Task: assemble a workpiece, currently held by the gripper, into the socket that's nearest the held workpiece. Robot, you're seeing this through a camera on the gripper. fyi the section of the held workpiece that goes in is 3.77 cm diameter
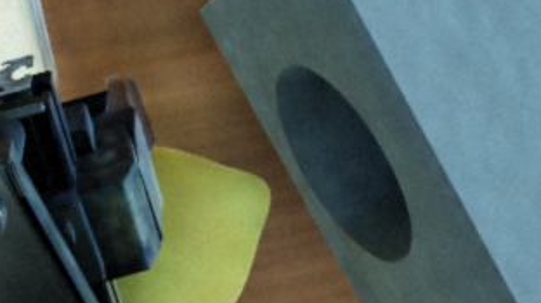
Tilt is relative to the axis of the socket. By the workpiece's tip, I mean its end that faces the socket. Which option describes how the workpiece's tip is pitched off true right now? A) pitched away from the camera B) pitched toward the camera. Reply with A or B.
B
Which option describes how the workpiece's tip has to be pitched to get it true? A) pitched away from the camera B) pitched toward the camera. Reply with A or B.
A
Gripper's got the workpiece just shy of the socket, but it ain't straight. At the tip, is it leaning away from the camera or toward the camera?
Toward
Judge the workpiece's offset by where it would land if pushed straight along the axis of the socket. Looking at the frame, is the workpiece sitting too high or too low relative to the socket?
Too high
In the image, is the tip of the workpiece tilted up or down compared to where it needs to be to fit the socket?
down
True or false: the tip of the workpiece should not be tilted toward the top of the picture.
False
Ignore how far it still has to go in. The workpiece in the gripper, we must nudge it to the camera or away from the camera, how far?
To the camera, 3 mm.
